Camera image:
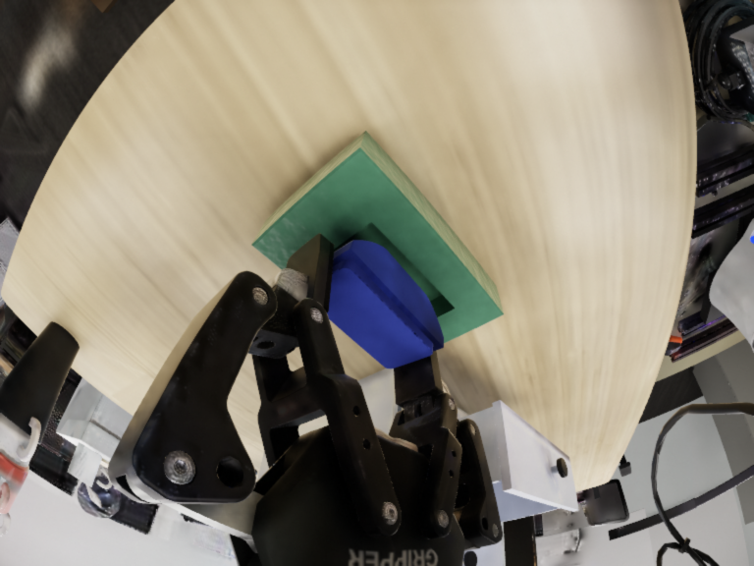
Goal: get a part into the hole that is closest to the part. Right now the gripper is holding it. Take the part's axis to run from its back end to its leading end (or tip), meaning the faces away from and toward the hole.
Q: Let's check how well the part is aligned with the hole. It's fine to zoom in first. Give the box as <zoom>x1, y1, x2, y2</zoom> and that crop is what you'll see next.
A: <zoom>260, 160, 580, 480</zoom>
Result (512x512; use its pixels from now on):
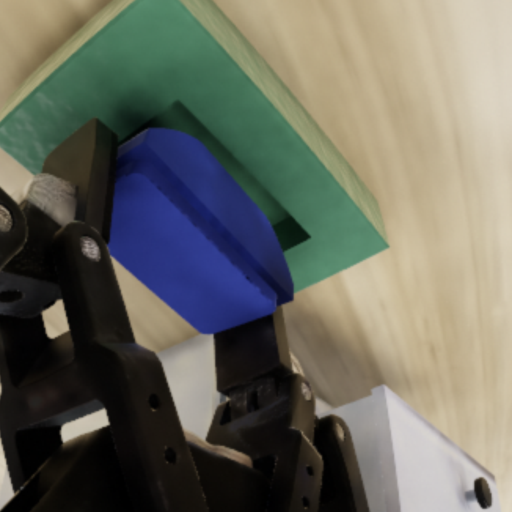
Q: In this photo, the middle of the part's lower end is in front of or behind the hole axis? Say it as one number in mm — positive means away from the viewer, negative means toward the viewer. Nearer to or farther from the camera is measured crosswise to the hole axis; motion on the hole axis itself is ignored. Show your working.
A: Leading end at (190, 203), hole at (208, 201)
Gap along the axis ≈ 4.8 mm
Pushed straight in, it lands at (191, 192)
Its miss has a component of 7.2 px toward the viewer
Scale that way ≈ 2.52 px/mm
Offset = 7.2 / 2.52 = 2.9 mm
Answer: -2.9
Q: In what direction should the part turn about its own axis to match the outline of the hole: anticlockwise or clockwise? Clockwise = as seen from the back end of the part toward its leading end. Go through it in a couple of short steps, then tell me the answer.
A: Across its leading end, its midline runs from (147, 158) to (228, 243)
Matched to the hole, that would run from (145, 159) to (230, 242)
So it's rolled about 2° clockwise
Answer: Anticlockwise
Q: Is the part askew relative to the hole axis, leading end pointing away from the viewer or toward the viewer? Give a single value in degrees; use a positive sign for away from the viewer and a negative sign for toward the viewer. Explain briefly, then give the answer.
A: Leading end at (190, 203)
20 mm back along its center line: (179, 253)
If it were straight, that would be at (185, 254)
The difference has a component of 0.1 px toward the viewer
At about 2.56 px/mm, that's 0.1 / 2.56 = 0.0 mm
Its back end leans asin(0.0 / 20) = 0° that way
Answer: 0
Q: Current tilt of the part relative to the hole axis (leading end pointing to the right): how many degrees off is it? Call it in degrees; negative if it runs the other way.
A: +5
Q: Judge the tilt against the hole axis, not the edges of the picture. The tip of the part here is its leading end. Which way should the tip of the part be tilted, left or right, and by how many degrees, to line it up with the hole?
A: Left, 5 degrees
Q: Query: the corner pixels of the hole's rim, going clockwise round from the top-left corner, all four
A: (93, 161), (178, 99), (312, 237), (230, 278)
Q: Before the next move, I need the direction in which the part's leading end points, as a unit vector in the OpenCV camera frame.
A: [0.15, -0.65, 0.74]
